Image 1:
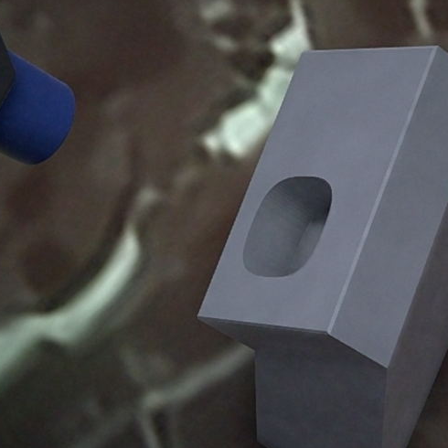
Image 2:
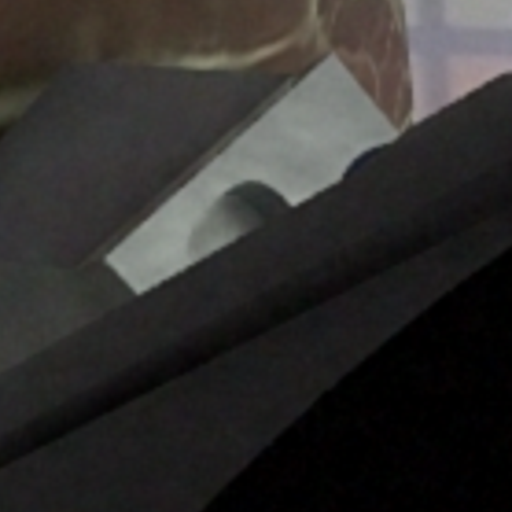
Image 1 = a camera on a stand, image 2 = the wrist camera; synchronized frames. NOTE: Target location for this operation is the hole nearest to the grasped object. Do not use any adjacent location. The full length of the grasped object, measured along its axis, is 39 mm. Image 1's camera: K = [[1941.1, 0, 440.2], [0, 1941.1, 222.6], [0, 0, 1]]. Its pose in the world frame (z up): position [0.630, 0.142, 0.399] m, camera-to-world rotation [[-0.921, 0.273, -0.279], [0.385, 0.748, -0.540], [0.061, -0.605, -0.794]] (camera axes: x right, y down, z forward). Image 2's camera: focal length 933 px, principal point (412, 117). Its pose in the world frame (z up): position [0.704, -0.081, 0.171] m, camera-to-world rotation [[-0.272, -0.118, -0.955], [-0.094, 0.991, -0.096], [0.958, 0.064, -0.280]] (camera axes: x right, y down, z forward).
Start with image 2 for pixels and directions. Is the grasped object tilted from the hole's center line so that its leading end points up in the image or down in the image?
Up

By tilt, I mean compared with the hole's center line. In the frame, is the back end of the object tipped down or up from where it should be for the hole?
down

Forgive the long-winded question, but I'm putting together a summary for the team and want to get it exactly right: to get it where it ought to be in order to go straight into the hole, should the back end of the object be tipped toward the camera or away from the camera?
Away

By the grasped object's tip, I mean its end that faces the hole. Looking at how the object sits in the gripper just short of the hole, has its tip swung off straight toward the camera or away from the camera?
Its tip has swung 2.3° away from the camera.

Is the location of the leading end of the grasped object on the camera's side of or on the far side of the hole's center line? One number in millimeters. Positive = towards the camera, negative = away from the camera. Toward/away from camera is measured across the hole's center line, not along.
7.3

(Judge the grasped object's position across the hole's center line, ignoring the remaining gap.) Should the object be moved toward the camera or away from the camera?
away from the camera
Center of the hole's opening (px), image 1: (286, 226)
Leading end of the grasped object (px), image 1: (44, 123)
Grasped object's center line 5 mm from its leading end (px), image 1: (22, 112)
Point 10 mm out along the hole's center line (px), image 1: (250, 203)
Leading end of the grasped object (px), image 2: (390, 209)
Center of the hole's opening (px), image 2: (254, 247)
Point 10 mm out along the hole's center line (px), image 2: (278, 240)
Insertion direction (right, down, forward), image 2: [-0.55, 0.24, 0.80]
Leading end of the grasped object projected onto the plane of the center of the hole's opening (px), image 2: (217, 262)
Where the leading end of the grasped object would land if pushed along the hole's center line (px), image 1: (265, 257)
